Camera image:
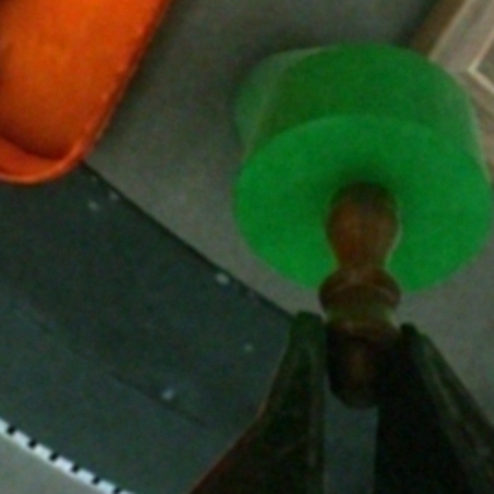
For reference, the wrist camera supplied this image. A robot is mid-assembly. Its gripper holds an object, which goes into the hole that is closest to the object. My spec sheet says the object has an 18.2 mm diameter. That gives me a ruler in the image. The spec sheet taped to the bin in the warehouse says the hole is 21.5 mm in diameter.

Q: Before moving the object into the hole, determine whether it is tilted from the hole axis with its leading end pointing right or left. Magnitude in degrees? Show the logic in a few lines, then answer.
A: Leading end at (363, 209)
50 mm back along its center line: (357, 375)
If it were straight, that would be at (352, 389)
The difference has a component of 4.4 px right
At about 5.56 px/mm, that's 4.4 / 5.56 = 0.8 mm
Its rear end leans asin(0.8 / 50) = 1° that way, so its leading end points left
So: left, 1°
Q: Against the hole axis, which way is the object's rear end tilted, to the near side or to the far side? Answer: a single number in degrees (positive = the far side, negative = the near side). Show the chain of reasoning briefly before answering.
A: If it were straight, the object would be seen about 45° from end-on
It's seen about 38° from end-on
Its rear end leans 45 - 38 = 7° to the near side, so its leading end points to the far side
So: -7
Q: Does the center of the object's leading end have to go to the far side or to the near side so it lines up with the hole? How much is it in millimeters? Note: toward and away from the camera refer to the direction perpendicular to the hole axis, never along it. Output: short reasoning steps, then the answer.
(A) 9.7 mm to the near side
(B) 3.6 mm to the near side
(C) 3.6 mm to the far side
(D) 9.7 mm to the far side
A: Leading end at (363, 209), hole at (362, 222)
Gap along the axis ≈ 5.1 mm
Pushed straight in, it lands at (363, 195)
Its miss has a component of 26.4 px to the near side
Scale that way ≈ 2.73 px/mm
Offset = 26.4 / 2.73 = 9.7 mm
So: D
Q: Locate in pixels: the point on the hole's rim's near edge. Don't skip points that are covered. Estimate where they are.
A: (364, 192)
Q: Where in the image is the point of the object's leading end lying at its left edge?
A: (325, 207)
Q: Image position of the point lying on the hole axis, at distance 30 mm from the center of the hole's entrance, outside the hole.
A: (357, 314)
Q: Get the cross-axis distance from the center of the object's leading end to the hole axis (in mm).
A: 9.7 mm
